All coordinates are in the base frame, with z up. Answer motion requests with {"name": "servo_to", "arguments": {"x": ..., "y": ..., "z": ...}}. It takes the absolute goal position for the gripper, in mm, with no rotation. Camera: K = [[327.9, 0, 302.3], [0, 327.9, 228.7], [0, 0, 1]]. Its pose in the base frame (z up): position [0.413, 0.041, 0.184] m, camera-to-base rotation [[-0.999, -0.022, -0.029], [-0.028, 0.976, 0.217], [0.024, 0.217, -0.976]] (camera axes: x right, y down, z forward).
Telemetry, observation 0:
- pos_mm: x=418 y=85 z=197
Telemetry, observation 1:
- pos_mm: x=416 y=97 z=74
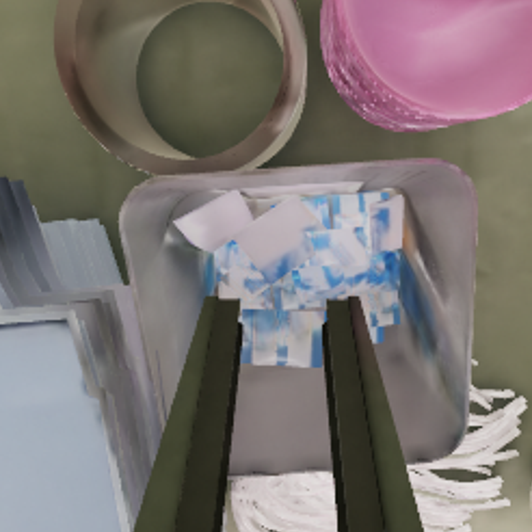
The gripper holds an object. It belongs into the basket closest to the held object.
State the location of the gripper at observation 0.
x=418 y=85 z=197
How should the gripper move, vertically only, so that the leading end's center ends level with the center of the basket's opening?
{"name": "servo_to", "arguments": {"x": 416, "y": 97, "z": 70}}
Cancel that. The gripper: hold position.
{"name": "servo_to", "arguments": {"x": 416, "y": 97, "z": 74}}
